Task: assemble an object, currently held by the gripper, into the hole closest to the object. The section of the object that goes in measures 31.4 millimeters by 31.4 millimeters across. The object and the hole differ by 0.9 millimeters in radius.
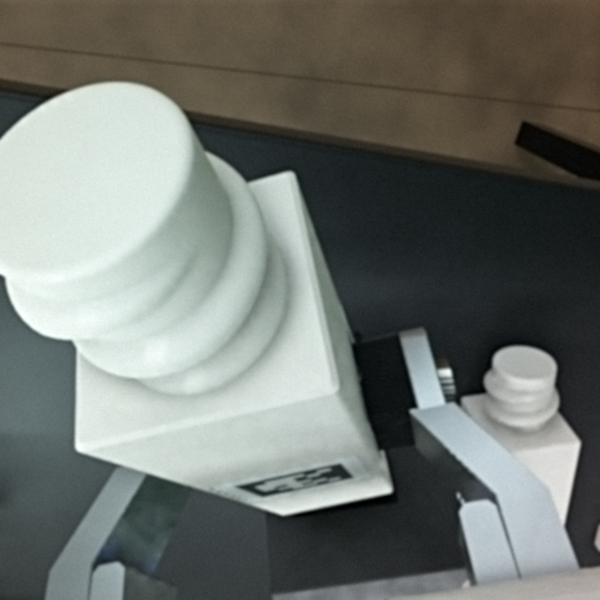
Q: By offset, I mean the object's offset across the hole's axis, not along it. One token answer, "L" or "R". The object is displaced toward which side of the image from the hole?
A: L

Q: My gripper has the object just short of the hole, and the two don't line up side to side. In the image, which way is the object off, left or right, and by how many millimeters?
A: Left, 3.4 mm

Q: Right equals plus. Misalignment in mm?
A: -3.4 mm

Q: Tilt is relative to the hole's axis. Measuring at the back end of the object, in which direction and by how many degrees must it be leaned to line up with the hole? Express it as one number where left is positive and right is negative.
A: -8.8°

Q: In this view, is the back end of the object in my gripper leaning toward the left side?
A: Yes

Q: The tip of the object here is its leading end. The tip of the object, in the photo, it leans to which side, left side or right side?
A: right

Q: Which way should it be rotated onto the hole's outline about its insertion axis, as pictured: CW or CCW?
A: CW

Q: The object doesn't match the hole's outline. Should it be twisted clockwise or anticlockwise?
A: clockwise

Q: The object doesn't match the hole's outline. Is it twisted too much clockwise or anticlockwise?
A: anticlockwise

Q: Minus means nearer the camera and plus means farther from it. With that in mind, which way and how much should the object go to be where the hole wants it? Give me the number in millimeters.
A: +5.6 mm

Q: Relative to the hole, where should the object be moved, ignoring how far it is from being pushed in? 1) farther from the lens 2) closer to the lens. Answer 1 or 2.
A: 1

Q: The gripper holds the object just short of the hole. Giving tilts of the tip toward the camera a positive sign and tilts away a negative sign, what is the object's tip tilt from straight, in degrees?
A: -12.6°
